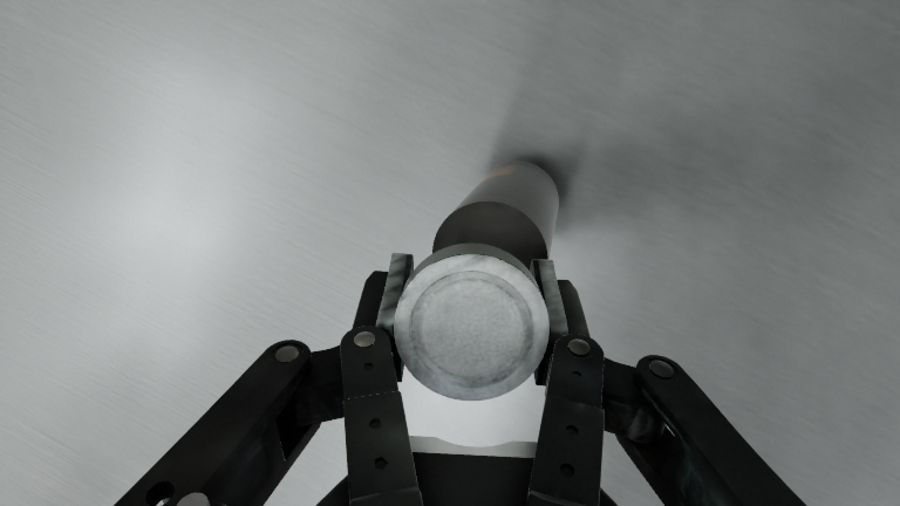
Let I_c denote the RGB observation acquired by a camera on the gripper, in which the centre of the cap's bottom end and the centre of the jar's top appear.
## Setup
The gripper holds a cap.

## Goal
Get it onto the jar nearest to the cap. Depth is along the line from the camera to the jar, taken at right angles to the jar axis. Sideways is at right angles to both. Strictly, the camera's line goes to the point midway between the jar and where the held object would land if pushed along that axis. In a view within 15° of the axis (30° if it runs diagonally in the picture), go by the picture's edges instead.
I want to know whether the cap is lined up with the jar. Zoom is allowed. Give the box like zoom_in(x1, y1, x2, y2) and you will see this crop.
zoom_in(330, 90, 660, 420)
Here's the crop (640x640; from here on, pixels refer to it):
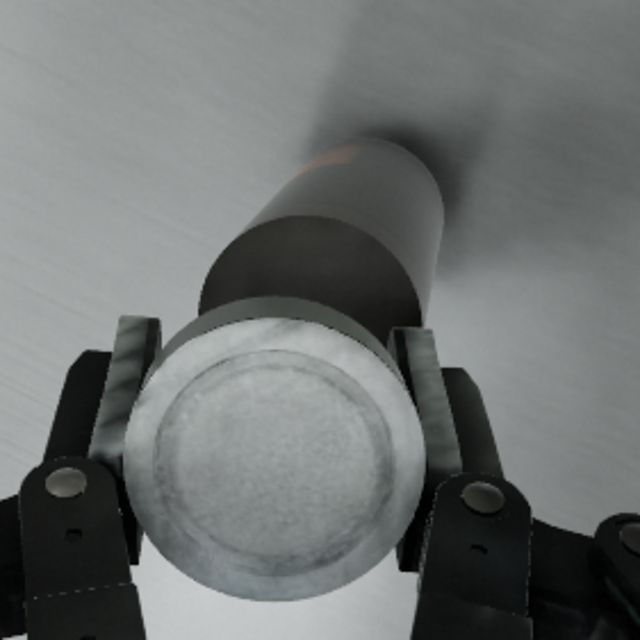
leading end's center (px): x=273, y=431
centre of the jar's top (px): x=307, y=326
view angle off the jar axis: 21 deg
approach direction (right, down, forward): [0.23, -0.31, 0.92]
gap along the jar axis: 37 mm
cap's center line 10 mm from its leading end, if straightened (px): x=258, y=462
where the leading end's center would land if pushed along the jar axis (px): x=313, y=345
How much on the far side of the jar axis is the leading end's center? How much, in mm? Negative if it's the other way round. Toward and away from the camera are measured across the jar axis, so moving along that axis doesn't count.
+3
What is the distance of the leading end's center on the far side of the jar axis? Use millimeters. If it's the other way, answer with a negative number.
+3
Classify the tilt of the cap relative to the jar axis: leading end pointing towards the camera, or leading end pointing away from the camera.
away
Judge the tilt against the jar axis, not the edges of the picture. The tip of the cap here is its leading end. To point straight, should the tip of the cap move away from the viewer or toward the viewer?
toward
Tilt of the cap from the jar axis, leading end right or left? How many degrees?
left, 9 deg
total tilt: 12 deg
